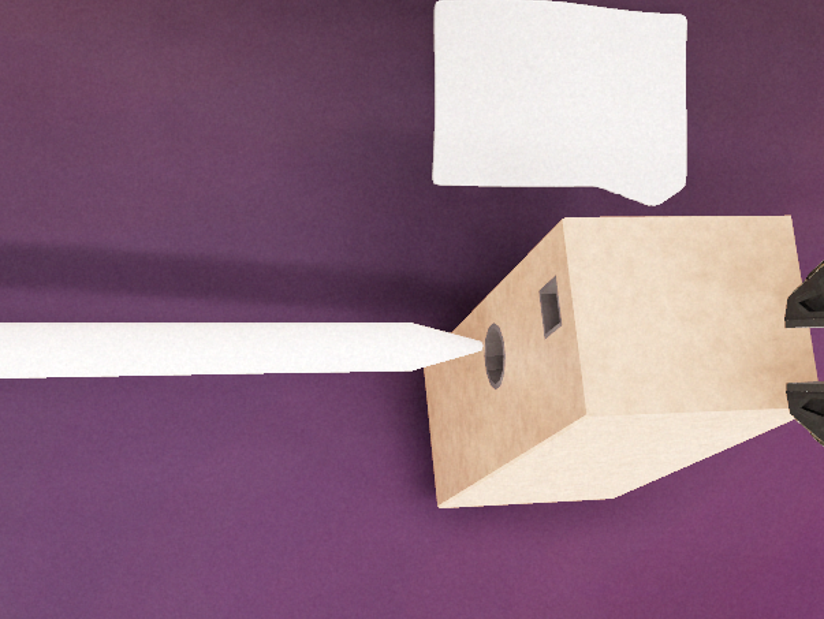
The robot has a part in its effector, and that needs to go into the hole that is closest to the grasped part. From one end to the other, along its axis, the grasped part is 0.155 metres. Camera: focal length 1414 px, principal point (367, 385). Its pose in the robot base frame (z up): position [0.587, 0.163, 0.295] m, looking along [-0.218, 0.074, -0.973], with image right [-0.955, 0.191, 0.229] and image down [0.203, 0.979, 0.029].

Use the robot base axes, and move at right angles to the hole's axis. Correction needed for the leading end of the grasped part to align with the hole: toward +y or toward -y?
+y
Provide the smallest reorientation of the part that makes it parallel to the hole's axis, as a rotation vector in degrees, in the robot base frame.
[2, 14, 1]
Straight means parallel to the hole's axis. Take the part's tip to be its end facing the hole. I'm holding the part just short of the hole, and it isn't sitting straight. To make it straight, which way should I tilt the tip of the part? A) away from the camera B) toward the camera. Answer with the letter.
B
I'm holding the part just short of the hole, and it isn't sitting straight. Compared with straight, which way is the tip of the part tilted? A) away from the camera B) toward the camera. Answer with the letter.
A
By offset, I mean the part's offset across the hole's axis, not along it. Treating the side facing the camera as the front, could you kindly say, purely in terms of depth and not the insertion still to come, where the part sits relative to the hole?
Behind it
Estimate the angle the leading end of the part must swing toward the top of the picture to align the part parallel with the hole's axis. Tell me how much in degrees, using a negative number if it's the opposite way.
1
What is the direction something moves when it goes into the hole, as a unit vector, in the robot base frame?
[-0.99, 0.17, 0.00]
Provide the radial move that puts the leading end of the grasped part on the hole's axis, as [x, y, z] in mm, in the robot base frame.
[0.3, 1.8, 6.4]
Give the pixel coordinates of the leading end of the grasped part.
(482, 346)
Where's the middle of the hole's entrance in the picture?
(494, 356)
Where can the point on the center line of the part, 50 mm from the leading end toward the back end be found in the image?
(229, 348)
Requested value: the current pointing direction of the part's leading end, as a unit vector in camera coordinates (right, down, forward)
[0.89, -0.02, 0.46]
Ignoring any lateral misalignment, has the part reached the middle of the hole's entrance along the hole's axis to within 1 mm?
yes
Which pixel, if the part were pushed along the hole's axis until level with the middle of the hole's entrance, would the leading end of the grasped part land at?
(483, 346)
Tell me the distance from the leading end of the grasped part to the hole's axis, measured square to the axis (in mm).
6.7 mm
